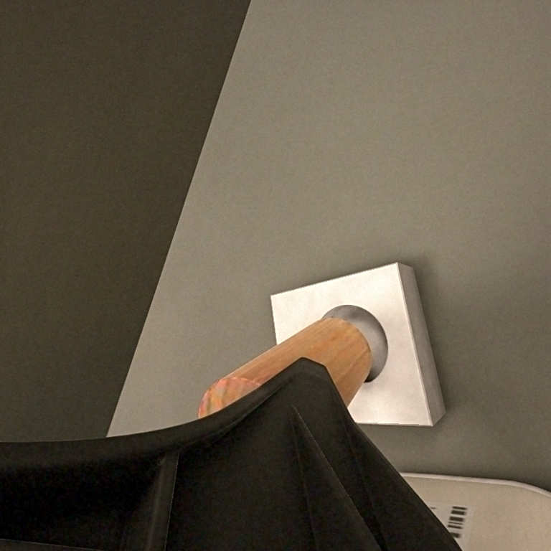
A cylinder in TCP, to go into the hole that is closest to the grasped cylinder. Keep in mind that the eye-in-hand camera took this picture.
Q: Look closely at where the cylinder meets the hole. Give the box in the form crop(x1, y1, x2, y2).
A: crop(260, 250, 420, 410)
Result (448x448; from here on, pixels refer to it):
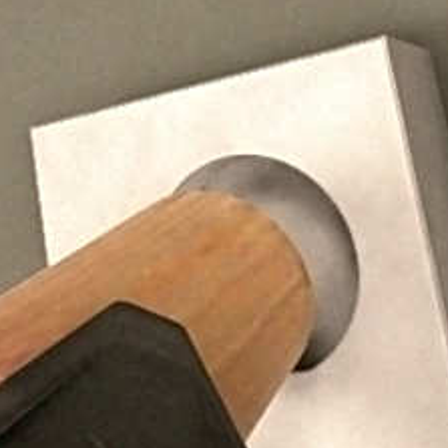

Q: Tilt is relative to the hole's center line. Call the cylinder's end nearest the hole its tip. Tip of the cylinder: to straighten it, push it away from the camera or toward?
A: Toward

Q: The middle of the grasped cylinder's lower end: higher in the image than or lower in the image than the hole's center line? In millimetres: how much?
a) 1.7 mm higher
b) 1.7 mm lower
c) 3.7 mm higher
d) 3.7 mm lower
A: d

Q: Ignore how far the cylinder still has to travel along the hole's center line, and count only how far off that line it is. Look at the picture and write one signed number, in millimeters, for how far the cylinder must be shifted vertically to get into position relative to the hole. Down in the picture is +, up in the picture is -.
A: -3.7 mm

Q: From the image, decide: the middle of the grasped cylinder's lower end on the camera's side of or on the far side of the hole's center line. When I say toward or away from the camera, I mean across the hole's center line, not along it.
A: Far side

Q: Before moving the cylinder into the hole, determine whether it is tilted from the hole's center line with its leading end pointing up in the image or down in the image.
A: Up

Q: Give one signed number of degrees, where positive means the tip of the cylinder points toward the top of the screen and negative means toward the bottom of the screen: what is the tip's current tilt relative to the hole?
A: 14
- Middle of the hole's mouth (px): x=247, y=266
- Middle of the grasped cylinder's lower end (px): x=209, y=292
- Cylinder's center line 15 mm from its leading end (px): x=184, y=316
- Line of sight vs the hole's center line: 27 degrees
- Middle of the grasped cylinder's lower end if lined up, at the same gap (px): x=227, y=270
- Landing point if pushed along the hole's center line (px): x=229, y=287
